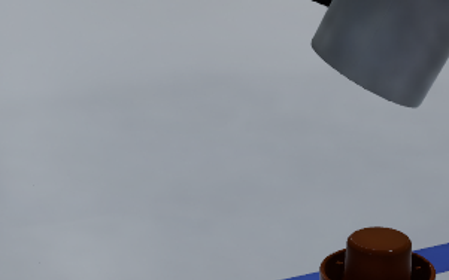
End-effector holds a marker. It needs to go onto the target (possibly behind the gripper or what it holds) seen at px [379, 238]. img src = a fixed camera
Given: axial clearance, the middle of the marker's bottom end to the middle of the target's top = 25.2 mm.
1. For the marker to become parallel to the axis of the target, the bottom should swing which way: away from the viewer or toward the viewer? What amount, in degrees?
3° away

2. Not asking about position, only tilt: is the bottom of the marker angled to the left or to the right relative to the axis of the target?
left

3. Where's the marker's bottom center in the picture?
(365, 74)

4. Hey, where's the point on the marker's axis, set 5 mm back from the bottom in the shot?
(383, 42)

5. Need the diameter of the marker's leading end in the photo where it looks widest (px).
127

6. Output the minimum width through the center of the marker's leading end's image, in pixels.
25

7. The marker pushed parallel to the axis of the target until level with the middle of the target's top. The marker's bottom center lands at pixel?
(358, 241)
